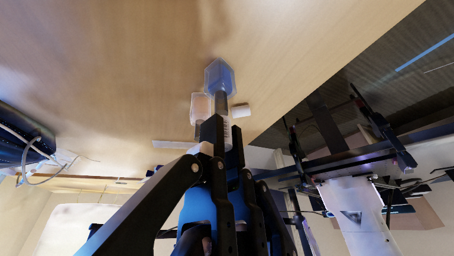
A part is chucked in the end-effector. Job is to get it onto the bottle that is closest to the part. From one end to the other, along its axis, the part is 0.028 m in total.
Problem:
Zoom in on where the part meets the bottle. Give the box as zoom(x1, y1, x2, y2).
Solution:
zoom(170, 80, 270, 180)
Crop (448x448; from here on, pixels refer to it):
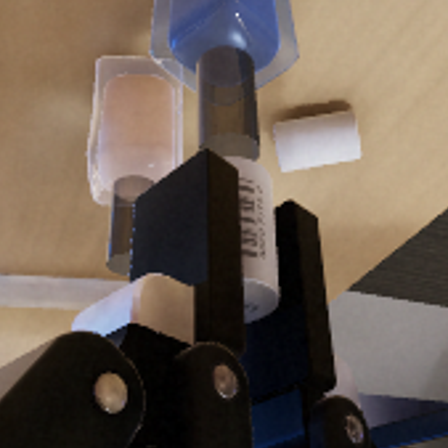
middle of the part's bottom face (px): [229, 184]
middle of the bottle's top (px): [229, 153]
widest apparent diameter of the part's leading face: 85 px
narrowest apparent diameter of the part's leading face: 54 px
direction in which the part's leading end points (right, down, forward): [-0.05, -0.80, 0.59]
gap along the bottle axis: 7.8 mm
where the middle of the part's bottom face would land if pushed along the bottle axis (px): [228, 153]
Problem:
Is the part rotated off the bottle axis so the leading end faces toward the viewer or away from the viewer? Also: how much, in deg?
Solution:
away, 4°
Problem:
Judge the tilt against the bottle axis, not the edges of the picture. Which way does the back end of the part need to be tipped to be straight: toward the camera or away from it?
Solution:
The back end needs to be tipped away from the camera.
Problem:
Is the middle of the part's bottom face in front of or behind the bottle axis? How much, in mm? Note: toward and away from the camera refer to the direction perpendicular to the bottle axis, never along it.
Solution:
behind, 0.2 mm
